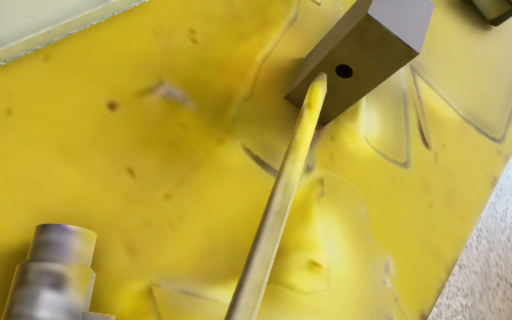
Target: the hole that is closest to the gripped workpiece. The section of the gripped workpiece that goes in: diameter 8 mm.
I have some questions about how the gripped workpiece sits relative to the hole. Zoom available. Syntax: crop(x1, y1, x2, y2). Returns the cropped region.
crop(270, 10, 400, 140)
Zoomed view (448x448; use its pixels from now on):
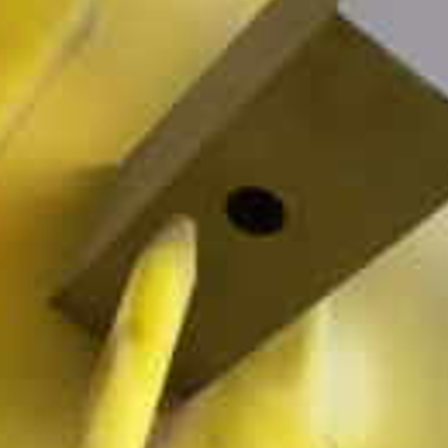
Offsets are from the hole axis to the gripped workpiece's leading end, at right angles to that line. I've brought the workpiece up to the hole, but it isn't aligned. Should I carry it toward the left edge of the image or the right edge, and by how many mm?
The right edge, 8.6 mm
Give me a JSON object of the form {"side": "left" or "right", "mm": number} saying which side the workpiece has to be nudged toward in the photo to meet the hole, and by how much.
{"side": "right", "mm": 8.6}
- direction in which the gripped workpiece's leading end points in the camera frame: [0.30, -0.69, 0.66]
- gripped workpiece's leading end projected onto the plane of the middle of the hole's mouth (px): [215, 154]
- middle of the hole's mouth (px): [255, 211]
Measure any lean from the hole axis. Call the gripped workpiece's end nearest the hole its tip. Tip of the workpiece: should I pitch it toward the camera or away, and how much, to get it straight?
Toward, 10°
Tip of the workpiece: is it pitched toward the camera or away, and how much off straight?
Away, 10°
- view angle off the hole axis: 43 deg
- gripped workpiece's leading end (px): [181, 226]
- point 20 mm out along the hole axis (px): [214, 305]
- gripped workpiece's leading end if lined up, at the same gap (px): [223, 284]
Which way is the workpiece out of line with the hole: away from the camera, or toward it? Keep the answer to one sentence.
It is out of line toward the camera.
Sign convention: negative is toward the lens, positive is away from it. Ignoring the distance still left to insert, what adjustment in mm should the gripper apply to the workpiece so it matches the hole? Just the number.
7.0
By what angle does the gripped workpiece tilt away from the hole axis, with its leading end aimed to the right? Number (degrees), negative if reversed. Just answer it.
-4
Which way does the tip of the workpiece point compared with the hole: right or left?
Left
